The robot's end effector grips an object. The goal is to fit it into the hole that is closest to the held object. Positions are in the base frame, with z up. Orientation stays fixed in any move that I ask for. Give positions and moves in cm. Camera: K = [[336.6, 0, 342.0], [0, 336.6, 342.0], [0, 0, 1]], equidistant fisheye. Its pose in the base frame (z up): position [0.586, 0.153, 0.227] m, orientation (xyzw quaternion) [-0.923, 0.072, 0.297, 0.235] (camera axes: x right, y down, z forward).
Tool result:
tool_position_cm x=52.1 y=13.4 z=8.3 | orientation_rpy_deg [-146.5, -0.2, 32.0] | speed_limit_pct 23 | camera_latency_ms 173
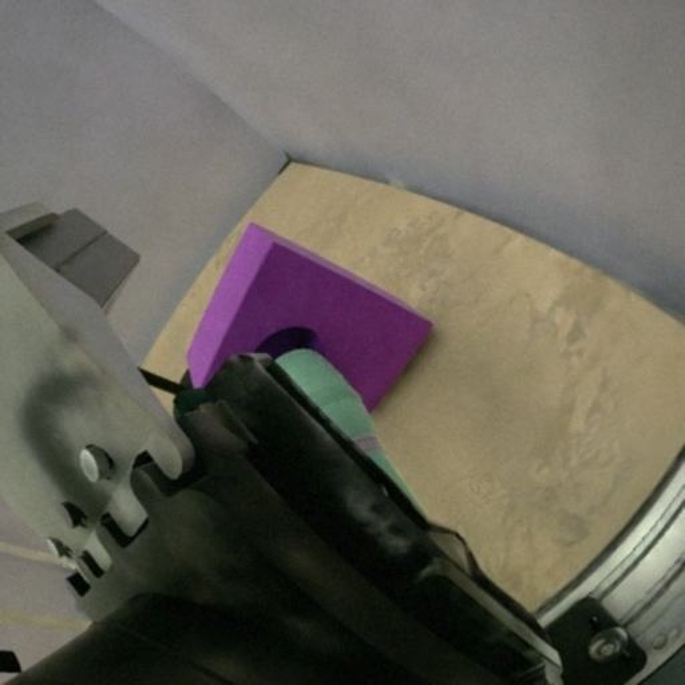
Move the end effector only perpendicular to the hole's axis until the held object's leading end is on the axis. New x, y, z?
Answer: x=52.2 y=13.4 z=8.3
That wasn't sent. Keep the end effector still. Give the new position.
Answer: x=52.1 y=13.4 z=8.3
